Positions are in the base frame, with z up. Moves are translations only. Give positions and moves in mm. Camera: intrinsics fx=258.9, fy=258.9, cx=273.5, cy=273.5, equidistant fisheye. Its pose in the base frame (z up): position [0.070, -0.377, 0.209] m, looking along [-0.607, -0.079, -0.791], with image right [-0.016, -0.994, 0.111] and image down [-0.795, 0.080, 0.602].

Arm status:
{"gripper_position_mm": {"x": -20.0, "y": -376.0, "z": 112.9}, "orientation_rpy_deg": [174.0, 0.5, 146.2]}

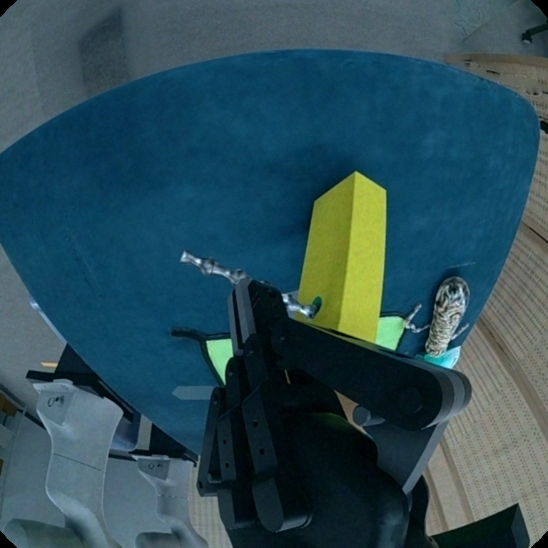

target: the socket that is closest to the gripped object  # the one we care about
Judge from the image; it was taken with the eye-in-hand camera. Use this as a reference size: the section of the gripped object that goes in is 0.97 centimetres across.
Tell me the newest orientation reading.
[174.0, 0.5, 146.2]
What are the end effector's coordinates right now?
{"x": -20.0, "y": -376.0, "z": 112.9}
